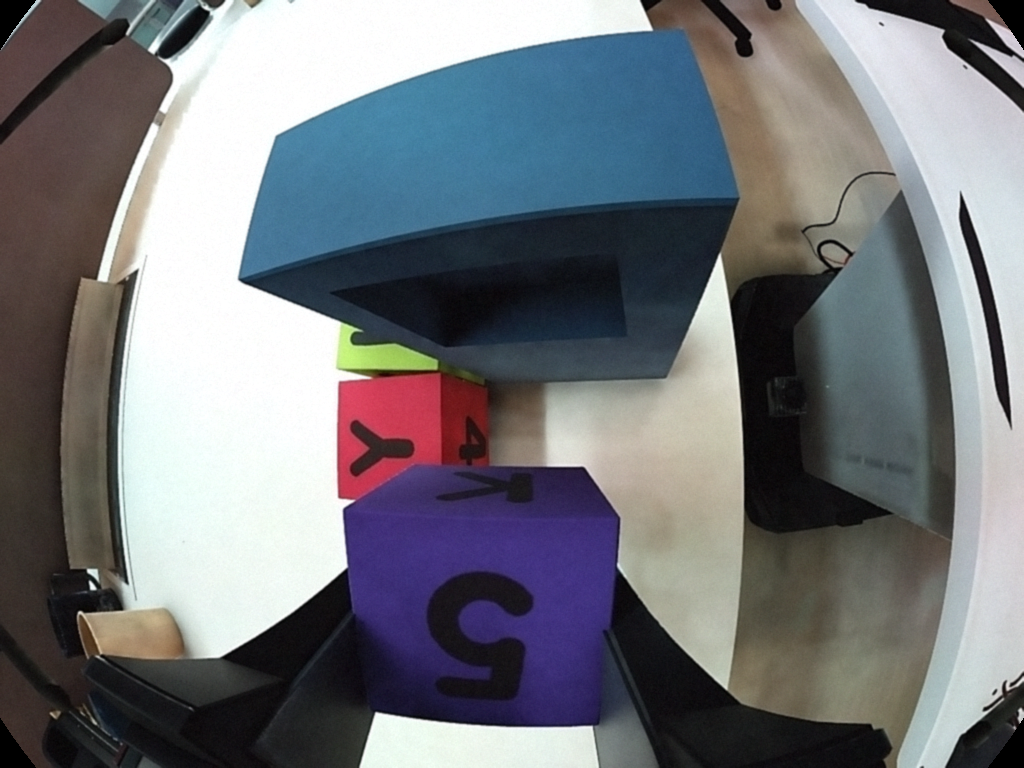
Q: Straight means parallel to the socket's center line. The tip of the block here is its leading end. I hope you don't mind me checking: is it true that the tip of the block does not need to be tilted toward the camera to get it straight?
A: Yes
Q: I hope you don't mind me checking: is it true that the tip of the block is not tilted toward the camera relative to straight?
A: No
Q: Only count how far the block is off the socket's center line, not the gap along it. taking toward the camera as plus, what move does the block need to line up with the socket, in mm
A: +11.2 mm
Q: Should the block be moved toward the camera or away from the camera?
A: toward the camera
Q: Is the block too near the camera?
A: No
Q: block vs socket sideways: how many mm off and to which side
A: 2.3 mm, left
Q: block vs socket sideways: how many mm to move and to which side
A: 2.3 mm, right
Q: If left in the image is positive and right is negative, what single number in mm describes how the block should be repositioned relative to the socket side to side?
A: -2.3 mm
